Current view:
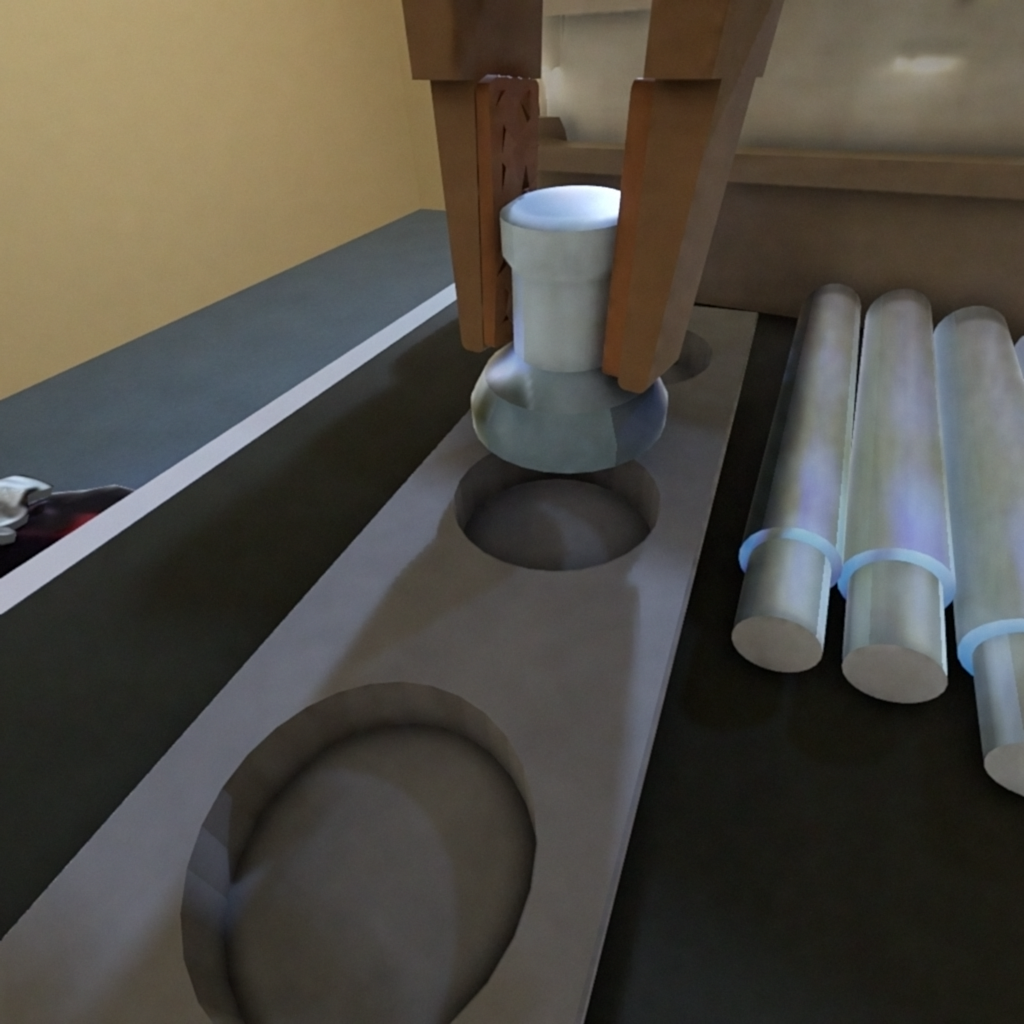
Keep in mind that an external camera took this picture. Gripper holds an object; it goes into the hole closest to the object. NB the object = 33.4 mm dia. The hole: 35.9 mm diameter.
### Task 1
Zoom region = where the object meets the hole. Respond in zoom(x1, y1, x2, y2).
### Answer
zoom(260, 230, 890, 860)
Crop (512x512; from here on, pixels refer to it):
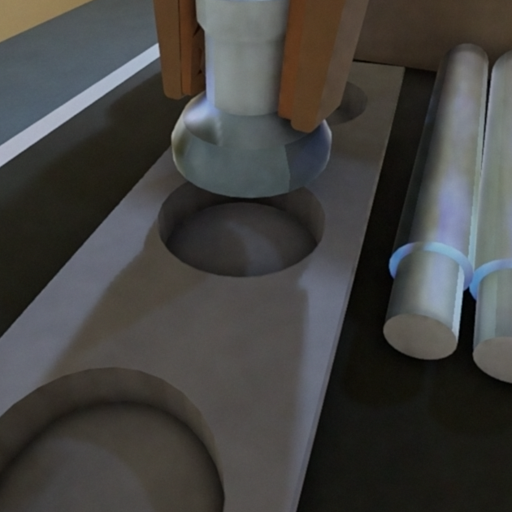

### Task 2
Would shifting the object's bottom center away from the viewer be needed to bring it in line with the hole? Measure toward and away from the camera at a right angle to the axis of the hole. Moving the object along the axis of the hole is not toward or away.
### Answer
no

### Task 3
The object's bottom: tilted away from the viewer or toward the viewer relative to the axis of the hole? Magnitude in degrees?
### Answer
away, 1°

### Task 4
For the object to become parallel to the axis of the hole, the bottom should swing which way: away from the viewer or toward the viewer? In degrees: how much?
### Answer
toward, 1°
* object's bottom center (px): [250, 149]
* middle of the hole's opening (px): [240, 215]
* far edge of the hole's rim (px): [240, 168]
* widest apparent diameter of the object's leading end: 155 px
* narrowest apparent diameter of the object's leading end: 85 px
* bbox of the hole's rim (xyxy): [157, 168, 325, 276]
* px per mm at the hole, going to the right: 4.6
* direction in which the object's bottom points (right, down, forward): [0.06, 0.73, 0.68]
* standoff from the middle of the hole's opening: 10.0 mm
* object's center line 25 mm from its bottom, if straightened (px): [251, 30]
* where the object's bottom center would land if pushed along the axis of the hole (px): [249, 186]
